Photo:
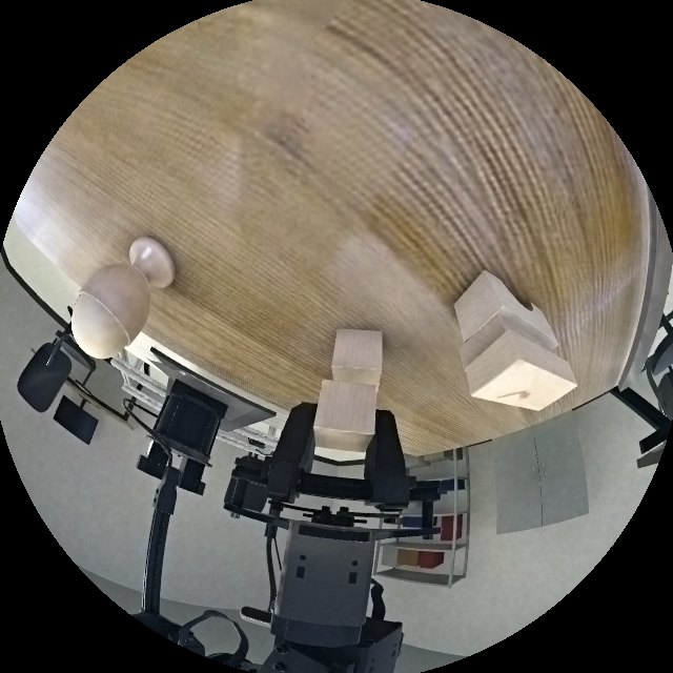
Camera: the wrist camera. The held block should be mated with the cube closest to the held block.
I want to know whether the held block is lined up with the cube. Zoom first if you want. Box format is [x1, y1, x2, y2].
[270, 350, 400, 480]
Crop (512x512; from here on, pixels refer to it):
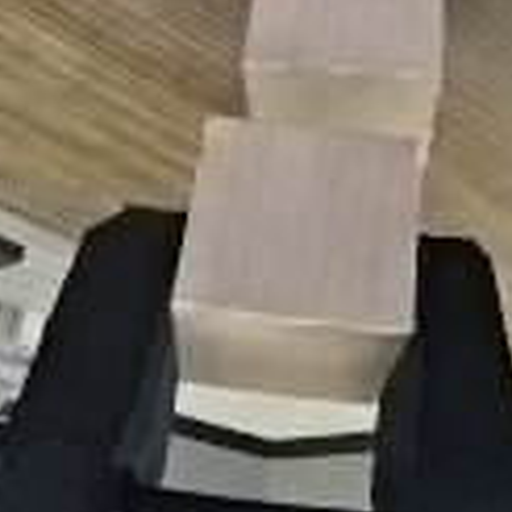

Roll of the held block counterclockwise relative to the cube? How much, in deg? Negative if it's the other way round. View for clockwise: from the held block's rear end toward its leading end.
-6

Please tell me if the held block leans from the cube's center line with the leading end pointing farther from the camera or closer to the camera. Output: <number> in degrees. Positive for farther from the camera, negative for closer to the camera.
+5

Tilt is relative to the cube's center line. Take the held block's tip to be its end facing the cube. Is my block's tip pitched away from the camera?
Yes.

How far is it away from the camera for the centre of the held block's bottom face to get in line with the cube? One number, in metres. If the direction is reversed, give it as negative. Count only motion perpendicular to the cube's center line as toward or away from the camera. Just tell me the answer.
+0.005

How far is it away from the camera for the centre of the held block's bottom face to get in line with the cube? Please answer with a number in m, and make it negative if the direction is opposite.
+0.005

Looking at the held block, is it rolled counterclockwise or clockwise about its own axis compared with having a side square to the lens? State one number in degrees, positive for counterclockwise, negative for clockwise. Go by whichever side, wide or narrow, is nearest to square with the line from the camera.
-2

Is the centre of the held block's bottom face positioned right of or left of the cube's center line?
Left
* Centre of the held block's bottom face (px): (305, 178)
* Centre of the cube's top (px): (341, 120)
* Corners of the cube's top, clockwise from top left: (241, 62), (444, 76), (425, 169), (253, 156)
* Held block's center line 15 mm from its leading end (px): (294, 269)
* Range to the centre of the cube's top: 15.2 cm
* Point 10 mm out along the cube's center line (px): (335, 176)
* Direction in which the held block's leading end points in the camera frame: [0.12, -0.70, 0.71]
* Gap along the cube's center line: 0.014 m
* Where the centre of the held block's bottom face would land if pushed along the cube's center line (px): (314, 100)
